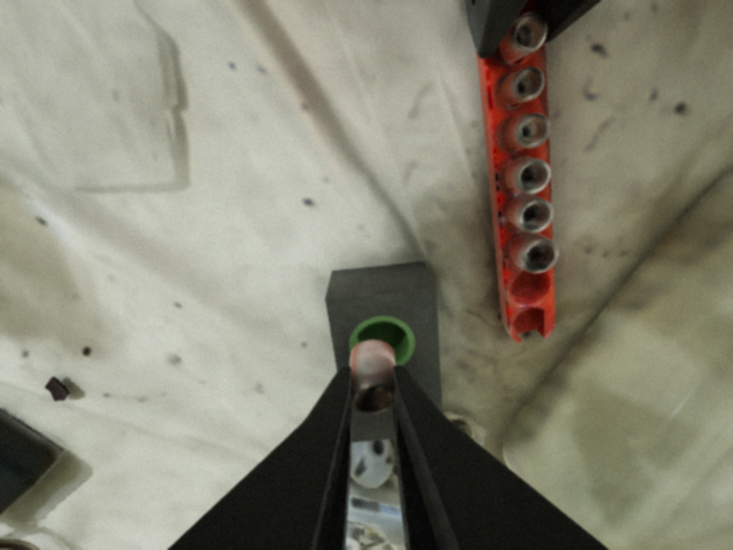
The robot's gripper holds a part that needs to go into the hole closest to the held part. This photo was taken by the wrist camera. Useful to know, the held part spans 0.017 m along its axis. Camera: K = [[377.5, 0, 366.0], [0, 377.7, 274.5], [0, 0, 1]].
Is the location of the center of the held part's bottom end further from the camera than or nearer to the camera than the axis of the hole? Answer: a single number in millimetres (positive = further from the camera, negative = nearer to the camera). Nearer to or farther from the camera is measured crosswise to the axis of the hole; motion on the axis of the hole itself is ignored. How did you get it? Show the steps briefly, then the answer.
Leading end at (372, 355), hole at (382, 344)
Gap along the axis ≈ 10.3 mm
Pushed straight in, it lands at (371, 339)
Its miss has a component of 6.0 px nearer to the camera
Scale that way ≈ 2.58 px/mm
Offset = 6.0 / 2.58 = 2.3 mm
Answer: -2.3

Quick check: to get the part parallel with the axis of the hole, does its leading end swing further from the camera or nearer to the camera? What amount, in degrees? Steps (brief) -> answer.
If it were straight, the part would be seen about 32° from end-on
It's seen about 45° from end-on
Its tail end leans 45 - 32 = 13° further from the camera, so its leading end points nearer to the camera
Answer: further, 13°
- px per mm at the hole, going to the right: 2.9
